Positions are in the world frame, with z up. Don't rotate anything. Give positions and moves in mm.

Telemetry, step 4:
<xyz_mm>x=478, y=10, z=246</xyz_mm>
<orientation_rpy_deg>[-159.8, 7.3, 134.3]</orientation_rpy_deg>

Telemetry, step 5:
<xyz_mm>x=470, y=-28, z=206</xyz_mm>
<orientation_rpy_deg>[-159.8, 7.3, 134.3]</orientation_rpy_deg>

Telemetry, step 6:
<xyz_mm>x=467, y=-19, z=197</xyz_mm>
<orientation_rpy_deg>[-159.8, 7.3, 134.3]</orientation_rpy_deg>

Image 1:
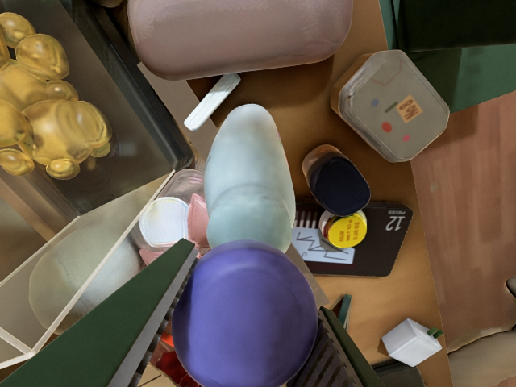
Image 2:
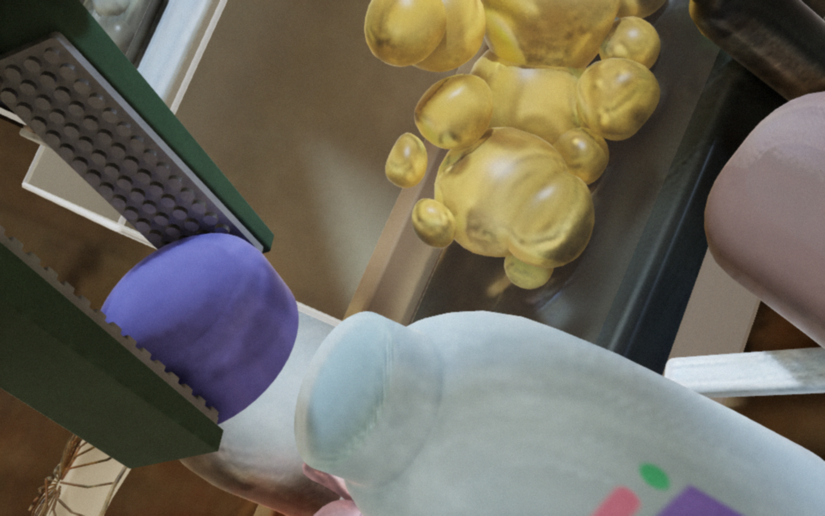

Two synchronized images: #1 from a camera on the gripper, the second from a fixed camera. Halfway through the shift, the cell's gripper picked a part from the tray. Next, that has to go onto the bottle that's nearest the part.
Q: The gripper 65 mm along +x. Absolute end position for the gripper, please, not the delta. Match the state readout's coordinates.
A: x=532, y=-19, z=197
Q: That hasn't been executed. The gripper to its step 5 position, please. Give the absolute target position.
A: x=470, y=-28, z=206
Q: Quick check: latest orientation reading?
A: [-159.8, 7.3, 134.3]
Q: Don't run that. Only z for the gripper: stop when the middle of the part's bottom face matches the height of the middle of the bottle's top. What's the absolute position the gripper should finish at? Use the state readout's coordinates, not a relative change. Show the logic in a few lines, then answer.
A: Now at x=467, y=-19, z=197
Move by x=0, y=0, z=-33
x: 467 + 0 = 467
y: -19 + 0 = -19
z: 197 - 33 = 164
Final answer: x=467, y=-19, z=164
